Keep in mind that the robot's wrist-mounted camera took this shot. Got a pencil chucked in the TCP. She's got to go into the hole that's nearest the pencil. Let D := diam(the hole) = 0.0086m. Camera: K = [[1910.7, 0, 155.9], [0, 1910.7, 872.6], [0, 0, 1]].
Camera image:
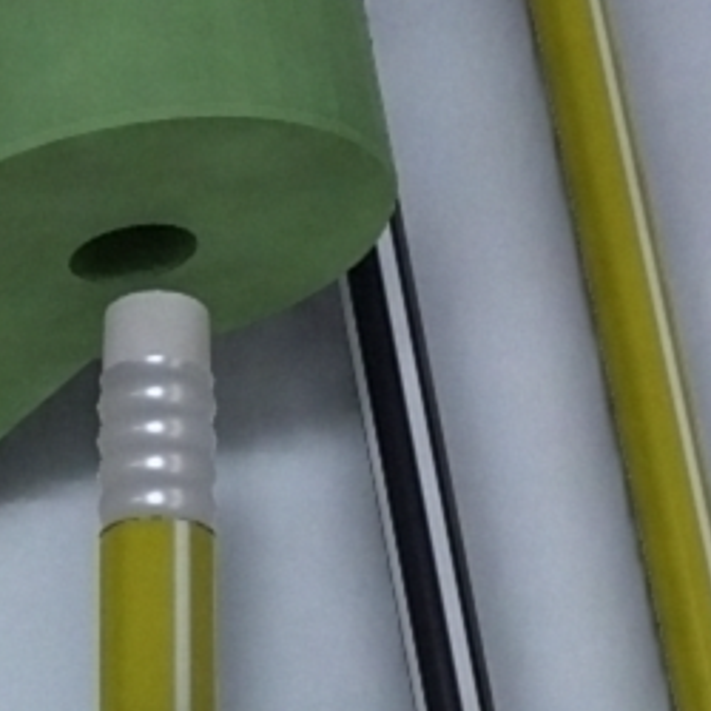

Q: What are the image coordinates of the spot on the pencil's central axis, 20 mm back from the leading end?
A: (157, 611)
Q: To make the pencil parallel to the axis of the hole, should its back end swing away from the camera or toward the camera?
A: away
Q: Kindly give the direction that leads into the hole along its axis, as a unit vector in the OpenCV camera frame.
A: [-0.17, -0.98, 0.10]
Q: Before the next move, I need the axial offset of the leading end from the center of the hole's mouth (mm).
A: 5.5 mm
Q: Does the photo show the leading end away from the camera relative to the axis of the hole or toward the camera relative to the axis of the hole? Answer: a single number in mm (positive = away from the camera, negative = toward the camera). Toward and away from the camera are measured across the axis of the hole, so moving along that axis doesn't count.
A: -4.2
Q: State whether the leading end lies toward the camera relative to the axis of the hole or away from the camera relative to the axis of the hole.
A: toward
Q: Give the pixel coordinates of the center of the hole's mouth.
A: (133, 254)
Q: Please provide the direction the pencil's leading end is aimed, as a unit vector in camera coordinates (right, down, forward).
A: [0.00, -0.99, 0.17]
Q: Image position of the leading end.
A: (156, 306)
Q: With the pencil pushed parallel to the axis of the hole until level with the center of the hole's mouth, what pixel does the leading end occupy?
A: (142, 224)
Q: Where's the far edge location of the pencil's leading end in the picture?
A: (160, 329)
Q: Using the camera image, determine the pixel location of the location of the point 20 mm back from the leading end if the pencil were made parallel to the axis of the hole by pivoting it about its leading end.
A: (211, 611)
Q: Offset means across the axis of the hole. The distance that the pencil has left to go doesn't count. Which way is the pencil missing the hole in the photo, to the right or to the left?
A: It's missing it to the right.
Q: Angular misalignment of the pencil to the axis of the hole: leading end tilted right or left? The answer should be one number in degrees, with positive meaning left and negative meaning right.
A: -9
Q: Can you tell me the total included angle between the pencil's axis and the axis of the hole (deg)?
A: 10°
